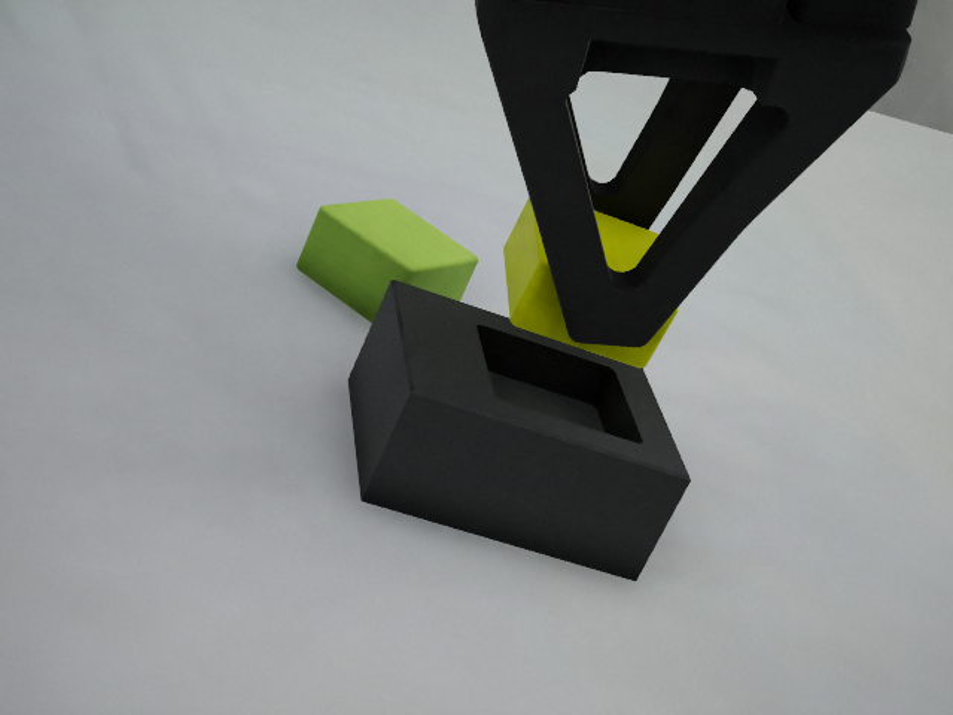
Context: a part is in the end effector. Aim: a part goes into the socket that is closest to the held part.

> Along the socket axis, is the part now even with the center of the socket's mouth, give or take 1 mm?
no
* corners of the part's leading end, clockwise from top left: [501, 247], [629, 292], [645, 372], [508, 326]
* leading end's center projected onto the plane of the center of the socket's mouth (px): [548, 355]
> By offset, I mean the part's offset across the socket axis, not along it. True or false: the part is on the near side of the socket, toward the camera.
False
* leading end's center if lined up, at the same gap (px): [581, 334]
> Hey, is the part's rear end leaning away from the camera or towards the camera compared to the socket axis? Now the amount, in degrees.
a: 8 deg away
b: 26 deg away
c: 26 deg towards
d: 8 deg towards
d
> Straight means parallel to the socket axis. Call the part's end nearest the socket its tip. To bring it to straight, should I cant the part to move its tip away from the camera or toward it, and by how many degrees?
Tip toward the camera, 8°
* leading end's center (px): [571, 308]
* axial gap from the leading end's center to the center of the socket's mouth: 10.8 mm
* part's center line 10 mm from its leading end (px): [593, 267]
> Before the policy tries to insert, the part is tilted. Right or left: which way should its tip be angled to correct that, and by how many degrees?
Right, 2 degrees
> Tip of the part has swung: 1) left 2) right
1
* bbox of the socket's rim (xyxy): [475, 322, 644, 445]
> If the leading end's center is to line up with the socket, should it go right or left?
right
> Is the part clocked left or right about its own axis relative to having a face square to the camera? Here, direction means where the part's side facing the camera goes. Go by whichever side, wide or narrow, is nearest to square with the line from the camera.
right
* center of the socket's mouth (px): [557, 382]
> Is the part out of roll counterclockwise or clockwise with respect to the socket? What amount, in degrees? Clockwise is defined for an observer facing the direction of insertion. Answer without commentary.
clockwise, 2 deg
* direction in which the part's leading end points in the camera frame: [-0.39, 0.76, 0.51]
